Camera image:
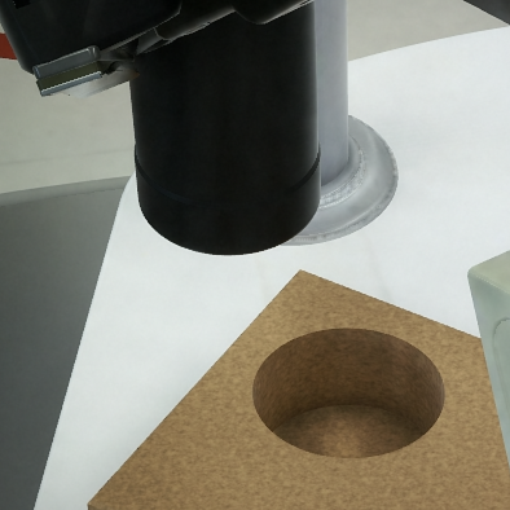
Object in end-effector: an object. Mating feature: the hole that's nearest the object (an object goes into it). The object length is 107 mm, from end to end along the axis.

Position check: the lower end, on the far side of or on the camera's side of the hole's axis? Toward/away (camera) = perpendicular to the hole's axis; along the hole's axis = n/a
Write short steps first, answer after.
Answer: Lower end at (230, 202), hole at (348, 391)
Gap along the axis ≈ 34.5 mm
Pushed straight in, it lands at (236, 345)
Its miss has a component of 49.7 px away from the camera
Scale that way ≈ 3.71 px/mm
Offset = 49.7 / 3.71 = 13.4 mm
Final answer: far side

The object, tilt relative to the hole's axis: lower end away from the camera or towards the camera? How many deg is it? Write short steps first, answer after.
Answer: If it were straight, the object would be seen about 50° from end-on
It's seen about 50° from end-on
Its back end leans 50 - 50 = 0°
Final answer: 0°

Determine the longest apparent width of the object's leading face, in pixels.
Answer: 180

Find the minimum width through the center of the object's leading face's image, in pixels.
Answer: 114

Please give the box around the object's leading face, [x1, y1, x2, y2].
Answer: [139, 146, 319, 260]

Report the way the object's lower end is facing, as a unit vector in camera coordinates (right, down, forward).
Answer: [0.00, 0.74, 0.67]

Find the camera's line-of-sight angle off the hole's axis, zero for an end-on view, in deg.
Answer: 47

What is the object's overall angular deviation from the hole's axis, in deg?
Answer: 0
